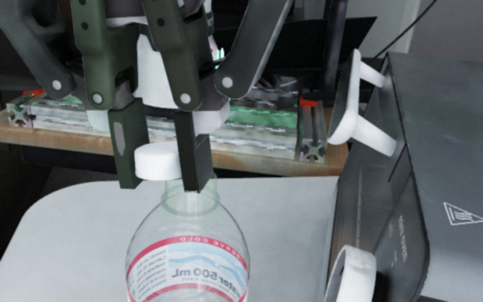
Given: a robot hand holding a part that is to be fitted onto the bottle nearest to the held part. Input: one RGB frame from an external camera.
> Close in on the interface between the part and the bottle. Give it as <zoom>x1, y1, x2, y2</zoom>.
<zoom>70, 92, 280, 302</zoom>
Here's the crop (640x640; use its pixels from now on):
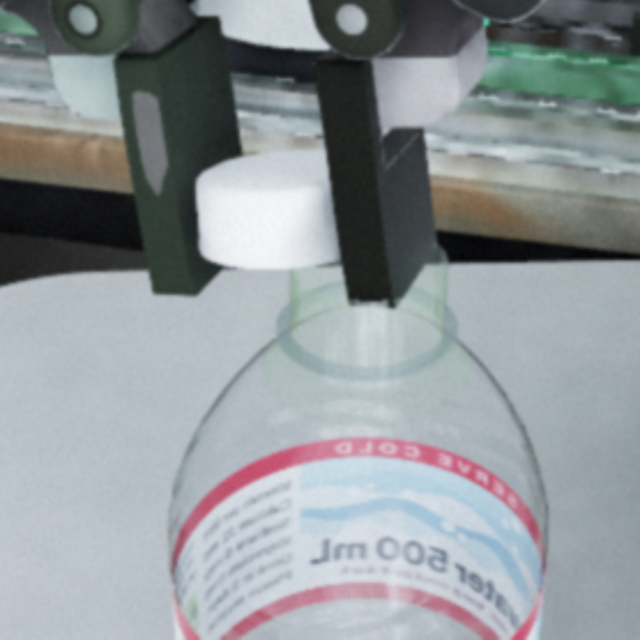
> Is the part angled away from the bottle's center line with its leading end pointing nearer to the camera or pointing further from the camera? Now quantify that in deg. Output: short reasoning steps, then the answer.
Leading end at [290, 240]
10 mm back along its center line: [286, 177]
If it were straight, that would be at [290, 181]
The difference has a component of 5.8 px further from the camera
At about 2.93 px/mm, that's 5.8 / 2.93 = 2.0 mm
Its back end leans asin(2.0 / 10) = 12° that way, so its leading end points nearer to the camera
Answer: nearer, 12°
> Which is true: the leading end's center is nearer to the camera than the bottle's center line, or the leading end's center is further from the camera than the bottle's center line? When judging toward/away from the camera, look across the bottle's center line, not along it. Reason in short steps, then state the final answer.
Leading end at [290, 240], bottle at [367, 322]
Gap along the axis ≈ 11.9 mm
Pushed straight on, it lands at [291, 307]
Its miss has a component of 16.0 px further from the camera
Scale that way ≈ 3.41 px/mm
Offset = 16.0 / 3.41 = 4.7 mm
Answer: further
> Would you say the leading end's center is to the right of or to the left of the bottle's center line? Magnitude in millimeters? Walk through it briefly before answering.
Leading end at [290, 240], bottle at [367, 322]
Gap along the axis ≈ 11.9 mm
Pushed straight on, it lands at [291, 307]
Its miss has a component of 76.6 px to the left
Scale that way ≈ 6.49 px/mm
Offset = 76.6 / 6.49 = 11.8 mm
Answer: left, 11.8 mm
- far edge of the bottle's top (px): [365, 276]
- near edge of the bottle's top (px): [369, 374]
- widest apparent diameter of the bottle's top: 181 px
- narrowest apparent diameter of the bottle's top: 95 px
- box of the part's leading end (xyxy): [199, 215, 380, 268]
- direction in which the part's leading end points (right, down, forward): [0.02, 0.97, 0.25]
